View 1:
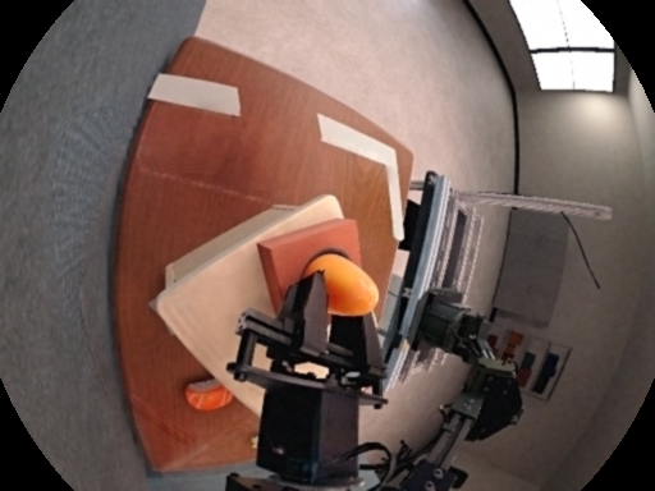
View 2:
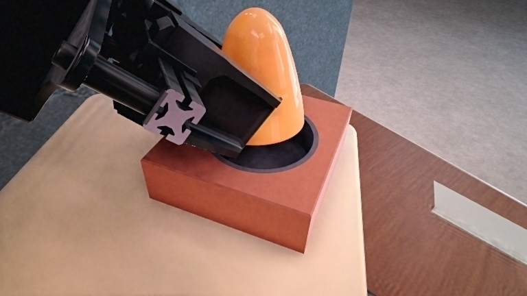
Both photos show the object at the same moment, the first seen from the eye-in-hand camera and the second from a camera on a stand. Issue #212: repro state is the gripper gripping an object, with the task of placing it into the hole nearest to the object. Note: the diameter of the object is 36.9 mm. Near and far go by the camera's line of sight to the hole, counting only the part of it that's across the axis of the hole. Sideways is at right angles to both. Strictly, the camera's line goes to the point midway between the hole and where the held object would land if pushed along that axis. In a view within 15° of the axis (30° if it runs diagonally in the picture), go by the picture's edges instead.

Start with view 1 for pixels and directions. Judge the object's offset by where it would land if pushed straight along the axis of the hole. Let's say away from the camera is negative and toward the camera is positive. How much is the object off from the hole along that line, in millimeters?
+3.1 mm

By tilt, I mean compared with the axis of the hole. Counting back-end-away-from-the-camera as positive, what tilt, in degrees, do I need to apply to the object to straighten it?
8.9 degrees
